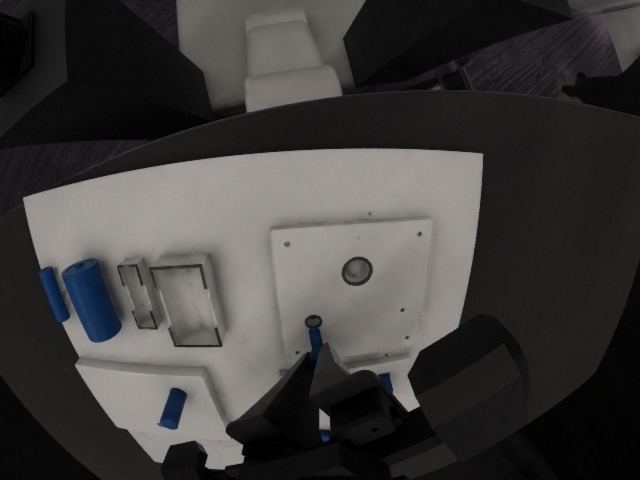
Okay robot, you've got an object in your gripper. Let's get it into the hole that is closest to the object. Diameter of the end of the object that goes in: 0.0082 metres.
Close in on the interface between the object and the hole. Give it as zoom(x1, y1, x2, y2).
zoom(270, 290, 370, 390)
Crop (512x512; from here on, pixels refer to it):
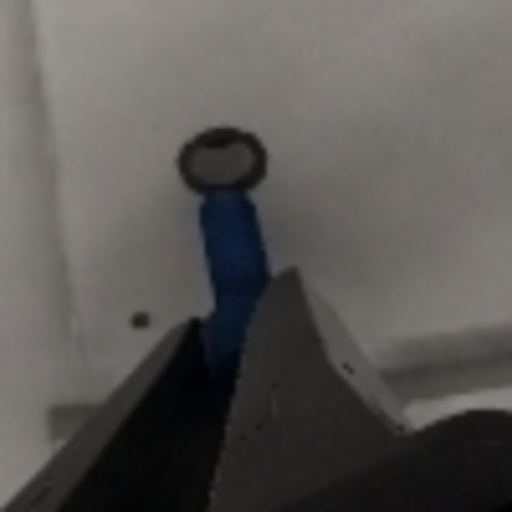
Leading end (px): [226, 208]
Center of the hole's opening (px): [223, 163]
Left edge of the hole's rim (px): [192, 168]
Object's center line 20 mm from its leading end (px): [249, 319]
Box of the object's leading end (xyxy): [197, 189, 254, 227]
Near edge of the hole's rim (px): [218, 138]
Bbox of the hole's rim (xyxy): [192, 138, 253, 188]
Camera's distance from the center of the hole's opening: 20.6 cm
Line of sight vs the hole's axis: 36°
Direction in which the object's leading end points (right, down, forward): [-0.17, -0.50, 0.85]
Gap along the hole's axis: 3.7 mm
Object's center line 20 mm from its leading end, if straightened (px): [242, 299]
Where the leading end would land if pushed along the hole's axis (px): [223, 193]
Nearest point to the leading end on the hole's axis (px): [225, 179]
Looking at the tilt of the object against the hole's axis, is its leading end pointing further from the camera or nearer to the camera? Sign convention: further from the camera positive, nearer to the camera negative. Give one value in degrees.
-12
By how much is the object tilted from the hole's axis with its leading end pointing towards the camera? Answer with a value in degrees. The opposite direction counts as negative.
12
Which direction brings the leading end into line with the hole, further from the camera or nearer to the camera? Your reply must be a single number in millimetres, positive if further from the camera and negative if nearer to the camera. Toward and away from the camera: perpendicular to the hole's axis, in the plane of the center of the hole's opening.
-5.3
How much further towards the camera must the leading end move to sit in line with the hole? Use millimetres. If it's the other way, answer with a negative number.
5.3
